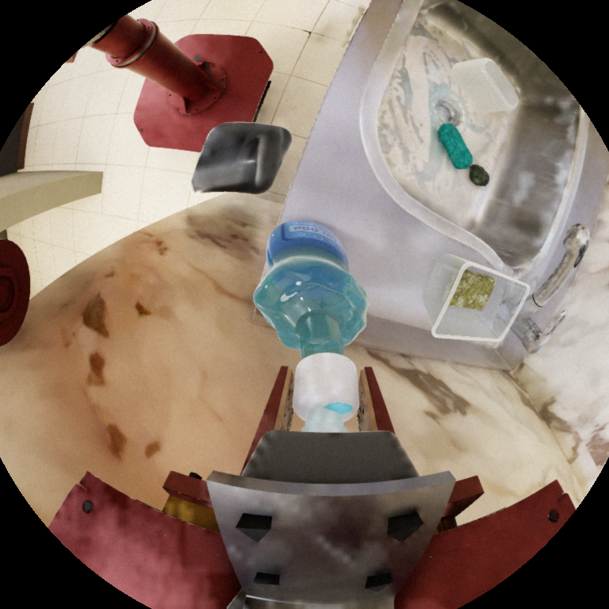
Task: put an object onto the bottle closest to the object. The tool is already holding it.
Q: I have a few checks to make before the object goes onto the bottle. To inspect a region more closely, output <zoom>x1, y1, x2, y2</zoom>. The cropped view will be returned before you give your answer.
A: <zoom>260, 300, 400, 440</zoom>
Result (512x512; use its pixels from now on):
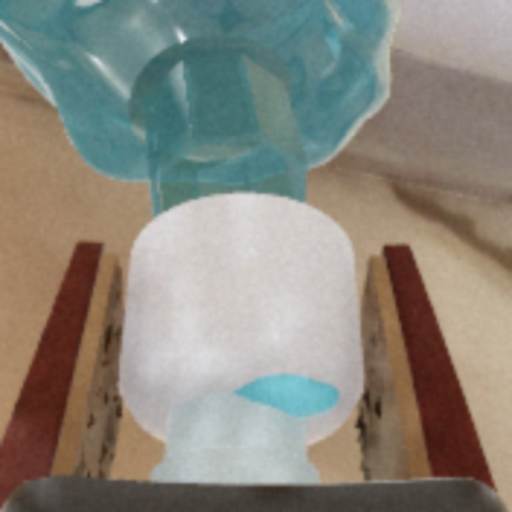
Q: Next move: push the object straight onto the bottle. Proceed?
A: No. Swing the object's back end 8 degrees right and 3 degrees towards the camera, pivoting on its leading end. Then slide it straight on.
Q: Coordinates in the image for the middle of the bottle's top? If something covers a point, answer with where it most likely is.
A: [229, 195]
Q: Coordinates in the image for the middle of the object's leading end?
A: [242, 266]
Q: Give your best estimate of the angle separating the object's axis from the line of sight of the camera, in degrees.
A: 53 degrees
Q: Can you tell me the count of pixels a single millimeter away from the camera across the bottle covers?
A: 4.6
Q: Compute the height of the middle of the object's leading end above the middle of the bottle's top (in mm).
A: 15 mm
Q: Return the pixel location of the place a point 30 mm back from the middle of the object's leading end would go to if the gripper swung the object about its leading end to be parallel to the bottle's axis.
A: [272, 453]
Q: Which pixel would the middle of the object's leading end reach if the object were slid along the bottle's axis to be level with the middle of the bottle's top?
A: [229, 193]
